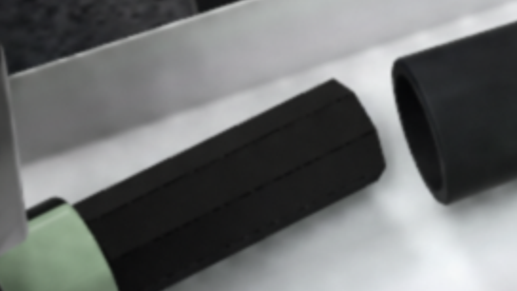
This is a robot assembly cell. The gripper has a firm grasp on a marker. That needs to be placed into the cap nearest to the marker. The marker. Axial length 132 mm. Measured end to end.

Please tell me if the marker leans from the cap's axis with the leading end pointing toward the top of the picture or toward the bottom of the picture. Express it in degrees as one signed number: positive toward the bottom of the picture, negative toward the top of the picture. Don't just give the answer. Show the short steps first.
Leading end at [355, 129]
30 mm back along its center line: [139, 237]
If it were straight, that would be at [120, 208]
The difference has a component of 32.9 px toward the bottom of the picture
At about 8.44 px/mm, that's 32.9 / 8.44 = 3.9 mm
Its tail end leans asin(3.9 / 30) = 7° that way, so its leading end points toward the top of the picture
Answer: -7
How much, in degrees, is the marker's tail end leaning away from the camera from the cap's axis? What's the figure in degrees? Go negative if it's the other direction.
-9
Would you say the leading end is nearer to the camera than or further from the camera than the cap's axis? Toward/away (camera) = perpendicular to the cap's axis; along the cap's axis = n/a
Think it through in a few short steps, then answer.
Leading end at [355, 129], cap at [418, 132]
Gap along the axis ≈ 6.5 mm
Pushed straight in, it lands at [405, 112]
Its miss has a component of 6.2 px further from the camera
Scale that way ≈ 1.63 px/mm
Offset = 6.2 / 1.63 = 3.8 mm
Answer: Further
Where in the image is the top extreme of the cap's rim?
[398, 73]
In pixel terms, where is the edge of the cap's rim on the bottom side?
[438, 192]
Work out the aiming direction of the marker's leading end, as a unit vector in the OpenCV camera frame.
[0.82, -0.41, 0.40]
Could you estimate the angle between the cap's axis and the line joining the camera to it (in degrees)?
78
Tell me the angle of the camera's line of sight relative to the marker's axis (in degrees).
71
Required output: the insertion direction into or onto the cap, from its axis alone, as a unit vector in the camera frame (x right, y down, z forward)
[0.92, -0.31, 0.25]
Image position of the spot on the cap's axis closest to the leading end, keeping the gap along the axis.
[368, 149]
